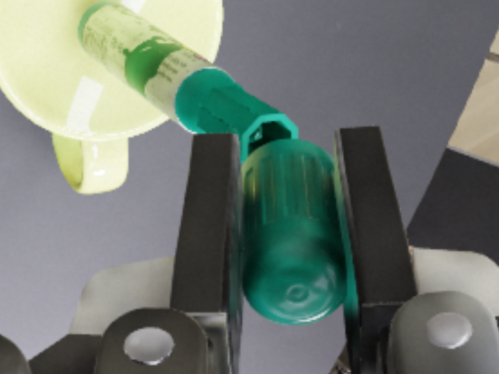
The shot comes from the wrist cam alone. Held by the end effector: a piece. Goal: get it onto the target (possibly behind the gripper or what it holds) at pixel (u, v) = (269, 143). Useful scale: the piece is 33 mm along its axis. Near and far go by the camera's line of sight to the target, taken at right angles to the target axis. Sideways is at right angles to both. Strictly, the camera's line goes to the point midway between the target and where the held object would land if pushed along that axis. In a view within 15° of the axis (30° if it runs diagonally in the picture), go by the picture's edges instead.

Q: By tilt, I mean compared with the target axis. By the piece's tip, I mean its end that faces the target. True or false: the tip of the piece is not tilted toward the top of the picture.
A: False
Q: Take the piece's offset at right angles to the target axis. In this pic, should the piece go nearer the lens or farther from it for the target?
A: Farther
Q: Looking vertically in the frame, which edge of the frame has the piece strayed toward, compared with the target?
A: The bottom edge
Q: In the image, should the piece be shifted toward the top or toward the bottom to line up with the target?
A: Toward the top
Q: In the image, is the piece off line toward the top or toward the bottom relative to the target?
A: Toward the bottom
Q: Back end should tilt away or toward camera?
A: away
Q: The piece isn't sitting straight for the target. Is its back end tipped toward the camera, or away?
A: Toward
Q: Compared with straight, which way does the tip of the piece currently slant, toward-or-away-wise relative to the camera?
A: Away from the camera
